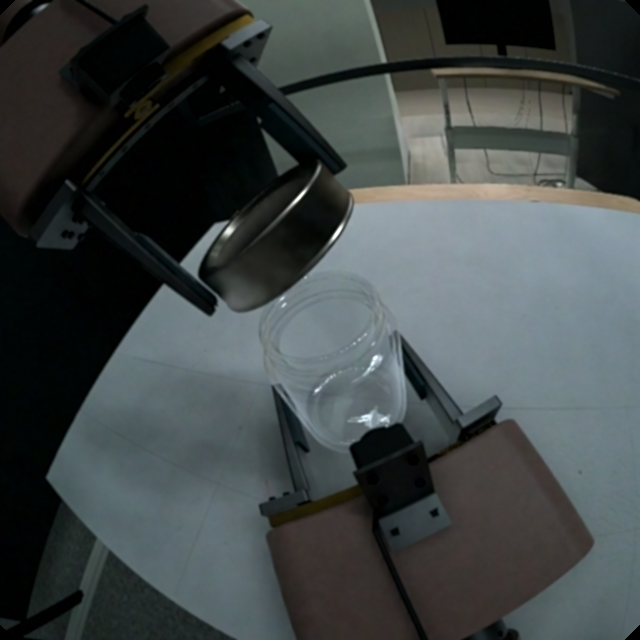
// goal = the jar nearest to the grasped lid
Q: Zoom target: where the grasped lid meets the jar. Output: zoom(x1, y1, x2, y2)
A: zoom(130, 140, 430, 440)
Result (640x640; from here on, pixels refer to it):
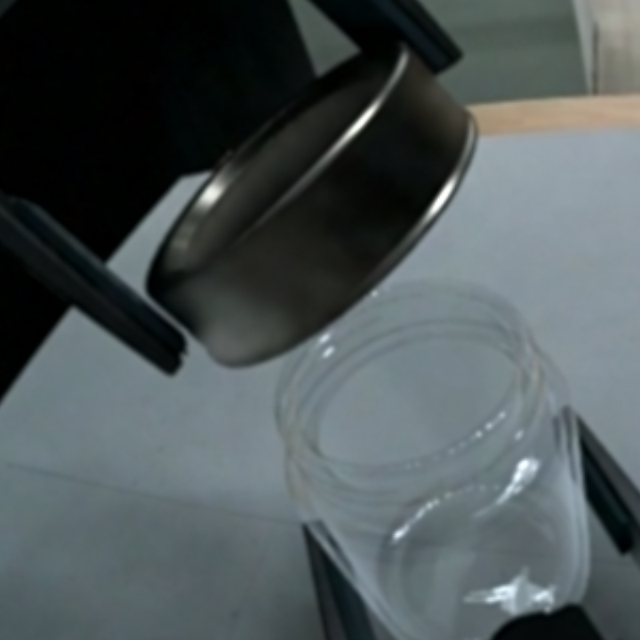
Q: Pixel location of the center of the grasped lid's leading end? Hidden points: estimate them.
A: x=331, y=225
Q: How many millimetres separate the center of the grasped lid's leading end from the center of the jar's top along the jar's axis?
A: 32 mm
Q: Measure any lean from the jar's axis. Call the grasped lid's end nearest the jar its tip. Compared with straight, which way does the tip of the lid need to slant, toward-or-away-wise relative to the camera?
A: Away from the camera
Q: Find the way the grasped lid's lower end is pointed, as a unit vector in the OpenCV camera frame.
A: [0.61, 0.56, 0.56]
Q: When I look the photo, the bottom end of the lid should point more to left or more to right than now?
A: left
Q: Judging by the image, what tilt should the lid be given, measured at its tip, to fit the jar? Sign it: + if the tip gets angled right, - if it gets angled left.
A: -21°
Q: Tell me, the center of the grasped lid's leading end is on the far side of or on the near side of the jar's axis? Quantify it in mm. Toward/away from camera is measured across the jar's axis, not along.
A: far side, 12 mm
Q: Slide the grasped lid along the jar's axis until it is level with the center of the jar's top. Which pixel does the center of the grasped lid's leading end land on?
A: x=376, y=334
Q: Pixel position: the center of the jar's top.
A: x=397, y=363
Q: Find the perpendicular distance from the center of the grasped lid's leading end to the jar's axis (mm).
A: 12 mm
